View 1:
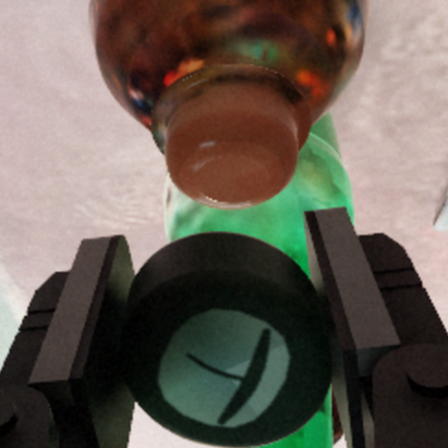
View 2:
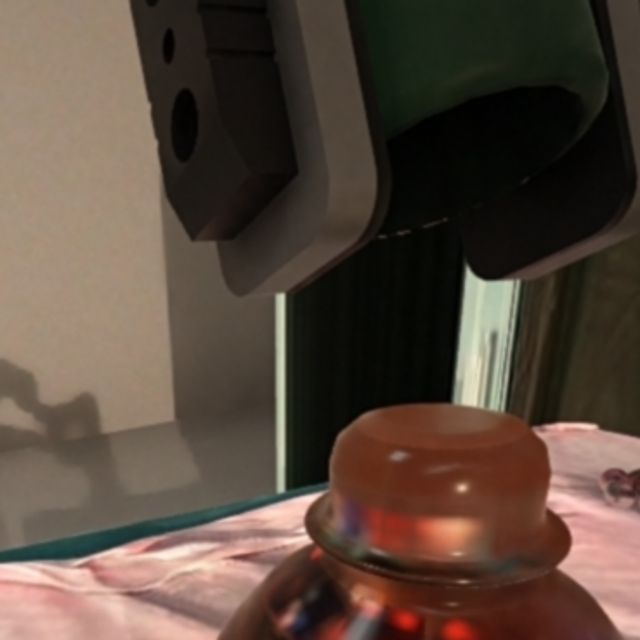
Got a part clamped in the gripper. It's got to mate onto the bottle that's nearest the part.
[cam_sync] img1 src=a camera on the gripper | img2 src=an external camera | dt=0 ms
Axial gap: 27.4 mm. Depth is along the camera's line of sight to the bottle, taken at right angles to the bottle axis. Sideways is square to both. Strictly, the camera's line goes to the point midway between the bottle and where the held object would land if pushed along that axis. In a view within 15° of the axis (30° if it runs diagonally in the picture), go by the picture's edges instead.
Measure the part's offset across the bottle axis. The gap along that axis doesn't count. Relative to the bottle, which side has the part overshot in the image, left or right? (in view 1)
Left

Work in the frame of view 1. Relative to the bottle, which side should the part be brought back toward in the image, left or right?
Right

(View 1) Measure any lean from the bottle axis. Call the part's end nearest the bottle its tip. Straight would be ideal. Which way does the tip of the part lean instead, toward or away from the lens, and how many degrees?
Away from the lens, 28°

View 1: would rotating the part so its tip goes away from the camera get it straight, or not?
no

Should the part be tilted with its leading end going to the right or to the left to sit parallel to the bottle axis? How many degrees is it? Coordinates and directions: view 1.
1 degree left
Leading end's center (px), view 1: [222, 309]
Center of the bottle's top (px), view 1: [232, 180]
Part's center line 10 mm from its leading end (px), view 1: [222, 346]
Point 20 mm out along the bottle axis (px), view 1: [235, 269]
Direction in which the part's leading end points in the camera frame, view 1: [0.07, -0.29, 0.95]
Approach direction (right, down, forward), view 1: [0.03, -0.70, 0.71]
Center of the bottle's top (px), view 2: [438, 417]
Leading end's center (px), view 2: [444, 177]
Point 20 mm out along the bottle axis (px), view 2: [453, 248]
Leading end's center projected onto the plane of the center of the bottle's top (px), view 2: [425, 421]
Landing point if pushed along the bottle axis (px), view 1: [220, 182]

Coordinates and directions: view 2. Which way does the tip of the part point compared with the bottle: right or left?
Right
